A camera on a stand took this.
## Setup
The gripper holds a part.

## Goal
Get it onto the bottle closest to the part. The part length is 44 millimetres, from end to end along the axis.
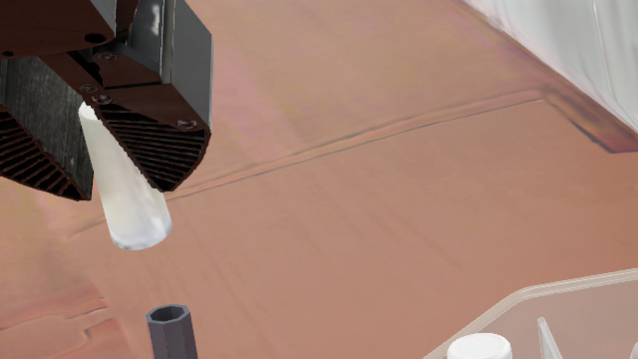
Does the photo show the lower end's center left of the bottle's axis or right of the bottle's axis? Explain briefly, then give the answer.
Lower end at [141, 230], bottle at [167, 313]
Gap along the axis ≈ 24.9 mm
Pushed straight on, it lands at [156, 310]
Its miss has a component of 10.6 px left
Scale that way ≈ 3.55 px/mm
Offset = 10.6 / 3.55 = 3.0 mm
=> left

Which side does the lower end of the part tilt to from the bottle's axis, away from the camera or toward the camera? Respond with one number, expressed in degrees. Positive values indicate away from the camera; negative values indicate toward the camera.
+14

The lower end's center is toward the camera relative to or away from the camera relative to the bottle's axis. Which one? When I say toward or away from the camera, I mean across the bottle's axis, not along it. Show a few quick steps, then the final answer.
Lower end at [141, 230], bottle at [167, 313]
Gap along the axis ≈ 24.9 mm
Pushed straight on, it lands at [156, 310]
Its miss has a component of 5.0 px away from the camera
Scale that way ≈ 1.43 px/mm
Offset = 5.0 / 1.43 = 3.5 mm
=> away

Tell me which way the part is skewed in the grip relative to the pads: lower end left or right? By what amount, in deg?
0 degrees

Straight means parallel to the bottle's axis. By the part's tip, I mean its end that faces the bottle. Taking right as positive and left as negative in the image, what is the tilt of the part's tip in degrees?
5°

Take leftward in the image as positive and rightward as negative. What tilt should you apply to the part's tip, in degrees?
5°

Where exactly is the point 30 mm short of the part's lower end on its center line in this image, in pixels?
[116, 144]

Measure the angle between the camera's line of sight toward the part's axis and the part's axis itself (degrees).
54 degrees

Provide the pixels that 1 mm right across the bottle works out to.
3.6

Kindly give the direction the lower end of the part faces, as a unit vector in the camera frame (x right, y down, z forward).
[0.19, 0.79, 0.58]

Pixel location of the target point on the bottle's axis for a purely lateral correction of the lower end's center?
[153, 233]
